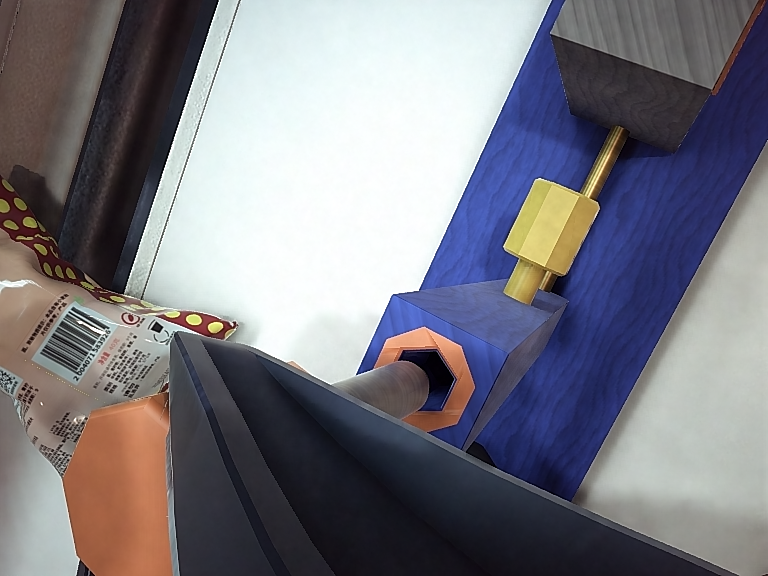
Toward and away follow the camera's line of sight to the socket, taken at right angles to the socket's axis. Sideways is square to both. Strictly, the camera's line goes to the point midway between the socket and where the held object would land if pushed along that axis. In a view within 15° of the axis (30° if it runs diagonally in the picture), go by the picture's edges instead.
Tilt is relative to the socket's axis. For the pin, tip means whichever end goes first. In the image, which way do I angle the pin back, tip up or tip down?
Tip up
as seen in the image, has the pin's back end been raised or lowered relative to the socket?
it's been raised.
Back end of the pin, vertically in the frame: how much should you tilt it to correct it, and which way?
3°, down
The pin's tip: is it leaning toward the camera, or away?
toward
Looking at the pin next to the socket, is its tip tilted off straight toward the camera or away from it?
Its tip is tilted off toward the camera.
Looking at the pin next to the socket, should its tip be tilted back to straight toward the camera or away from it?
Its tip should be tilted back away from the camera.
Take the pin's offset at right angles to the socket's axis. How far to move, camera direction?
1 mm toward the camera.
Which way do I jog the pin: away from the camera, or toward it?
toward
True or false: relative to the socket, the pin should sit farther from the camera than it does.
False
